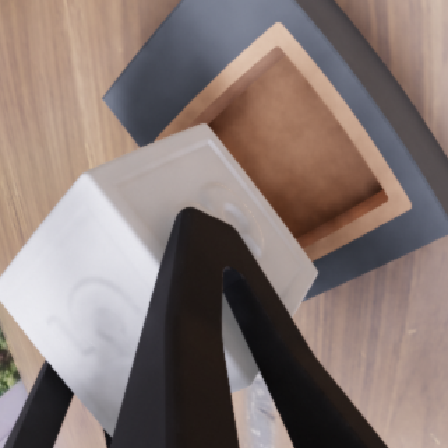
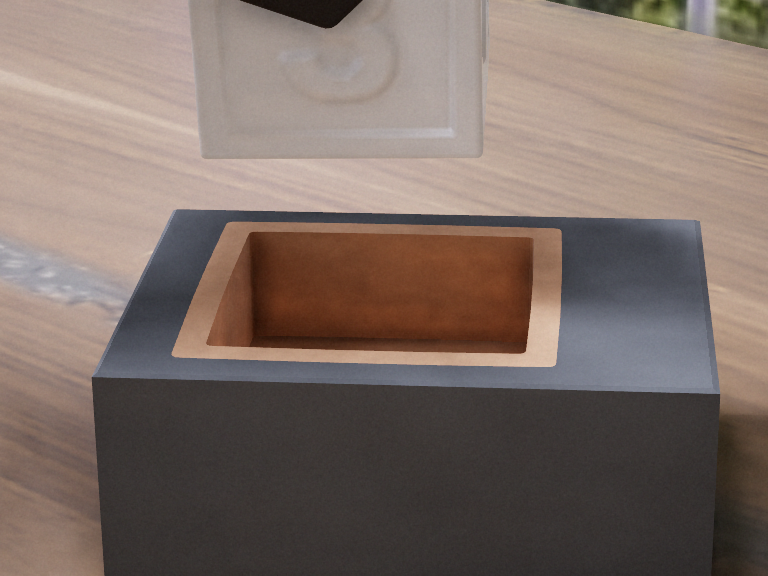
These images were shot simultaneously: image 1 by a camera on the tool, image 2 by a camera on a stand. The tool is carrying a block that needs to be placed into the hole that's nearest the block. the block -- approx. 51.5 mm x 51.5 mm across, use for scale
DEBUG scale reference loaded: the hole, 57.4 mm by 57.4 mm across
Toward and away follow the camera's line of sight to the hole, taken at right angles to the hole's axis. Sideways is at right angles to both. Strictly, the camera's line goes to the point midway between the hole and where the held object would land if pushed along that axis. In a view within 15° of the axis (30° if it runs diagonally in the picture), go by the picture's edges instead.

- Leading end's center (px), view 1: [203, 241]
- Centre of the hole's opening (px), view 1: [270, 167]
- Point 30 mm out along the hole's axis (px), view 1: [225, 198]
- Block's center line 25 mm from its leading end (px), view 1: [159, 278]
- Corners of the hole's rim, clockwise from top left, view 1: [168, 144], [277, 43], [391, 200], [261, 271]
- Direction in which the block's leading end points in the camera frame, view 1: [0.49, -0.48, 0.73]
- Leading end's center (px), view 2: [351, 104]
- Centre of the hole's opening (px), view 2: [378, 288]
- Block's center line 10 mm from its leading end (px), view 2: [349, 55]
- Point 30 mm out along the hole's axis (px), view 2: [376, 136]
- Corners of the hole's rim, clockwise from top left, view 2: [248, 230], [535, 236], [527, 354], [202, 346]
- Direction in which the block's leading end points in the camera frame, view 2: [0.03, 0.88, 0.48]
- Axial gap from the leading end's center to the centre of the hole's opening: 31.3 mm
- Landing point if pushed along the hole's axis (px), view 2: [354, 258]
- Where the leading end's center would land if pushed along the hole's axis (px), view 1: [250, 203]

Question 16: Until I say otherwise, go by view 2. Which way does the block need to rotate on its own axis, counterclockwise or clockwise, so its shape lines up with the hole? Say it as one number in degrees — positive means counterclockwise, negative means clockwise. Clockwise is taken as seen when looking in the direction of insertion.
-1

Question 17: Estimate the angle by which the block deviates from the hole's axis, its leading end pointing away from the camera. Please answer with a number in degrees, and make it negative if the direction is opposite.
6

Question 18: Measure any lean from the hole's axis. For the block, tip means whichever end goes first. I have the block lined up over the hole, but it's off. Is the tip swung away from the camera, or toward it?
Away from the camera.

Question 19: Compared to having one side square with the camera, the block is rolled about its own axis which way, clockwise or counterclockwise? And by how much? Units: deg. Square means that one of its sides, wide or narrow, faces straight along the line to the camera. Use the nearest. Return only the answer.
5° clockwise

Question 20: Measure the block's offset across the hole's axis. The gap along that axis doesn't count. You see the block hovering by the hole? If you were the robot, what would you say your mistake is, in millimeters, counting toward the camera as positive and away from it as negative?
-15.5 mm

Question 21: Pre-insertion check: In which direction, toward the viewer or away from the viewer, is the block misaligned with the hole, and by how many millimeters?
Away from the viewer, 15.5 mm

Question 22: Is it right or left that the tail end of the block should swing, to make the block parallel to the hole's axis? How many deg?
1° right
